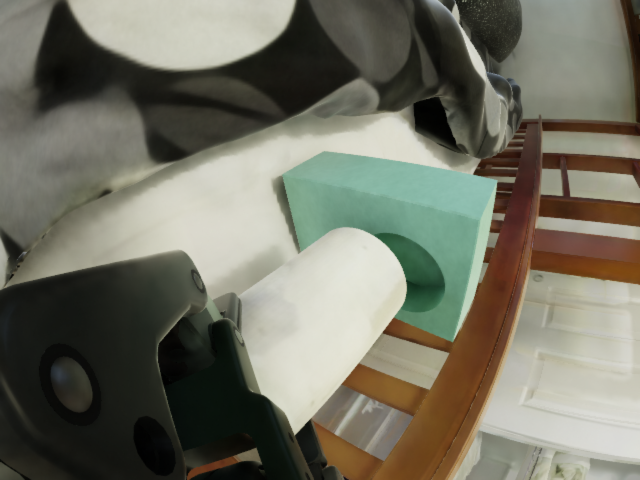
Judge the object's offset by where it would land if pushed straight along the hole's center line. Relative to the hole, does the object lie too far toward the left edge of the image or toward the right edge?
It lies too far toward the left edge.
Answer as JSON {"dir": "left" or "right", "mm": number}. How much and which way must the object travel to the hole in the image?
{"dir": "right", "mm": 19}
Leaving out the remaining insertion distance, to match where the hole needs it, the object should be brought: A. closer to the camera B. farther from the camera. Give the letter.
B
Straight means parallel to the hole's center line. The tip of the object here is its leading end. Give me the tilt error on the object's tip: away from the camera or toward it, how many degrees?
Away from the camera, 7°
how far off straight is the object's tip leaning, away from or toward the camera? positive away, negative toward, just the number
+7°
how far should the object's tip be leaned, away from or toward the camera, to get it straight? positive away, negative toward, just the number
-7°
